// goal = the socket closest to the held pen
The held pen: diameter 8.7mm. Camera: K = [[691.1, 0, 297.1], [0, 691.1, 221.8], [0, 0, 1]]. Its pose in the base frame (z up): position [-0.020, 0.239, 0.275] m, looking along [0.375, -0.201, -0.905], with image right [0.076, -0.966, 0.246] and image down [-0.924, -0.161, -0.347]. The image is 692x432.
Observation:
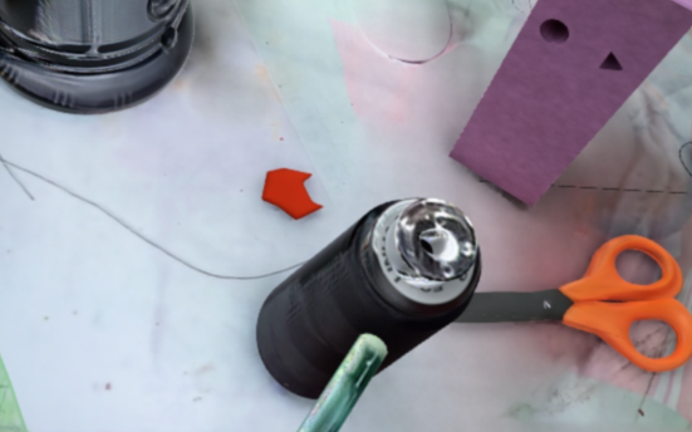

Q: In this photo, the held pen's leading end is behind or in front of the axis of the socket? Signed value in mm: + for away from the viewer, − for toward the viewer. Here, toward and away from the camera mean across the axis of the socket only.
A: -2
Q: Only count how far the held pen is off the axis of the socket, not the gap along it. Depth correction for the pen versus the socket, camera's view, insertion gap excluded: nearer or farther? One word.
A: farther
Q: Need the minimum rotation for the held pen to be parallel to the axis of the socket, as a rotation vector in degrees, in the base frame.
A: [-1, -1, 0]
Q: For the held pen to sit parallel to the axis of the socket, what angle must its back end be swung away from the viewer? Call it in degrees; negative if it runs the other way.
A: +1.4
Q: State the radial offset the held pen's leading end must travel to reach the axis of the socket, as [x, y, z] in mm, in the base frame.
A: [2.8, 4.8, -2.6]
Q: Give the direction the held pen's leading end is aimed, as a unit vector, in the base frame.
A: [0.86, -0.51, -0.02]
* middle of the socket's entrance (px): (554, 31)
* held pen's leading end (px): (375, 341)
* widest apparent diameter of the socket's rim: 31 px
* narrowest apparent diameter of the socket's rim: 24 px
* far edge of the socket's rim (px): (547, 42)
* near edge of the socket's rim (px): (560, 21)
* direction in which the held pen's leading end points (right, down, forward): [0.55, -0.71, 0.45]
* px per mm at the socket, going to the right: 2.8
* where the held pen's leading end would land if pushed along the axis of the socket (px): (571, 36)
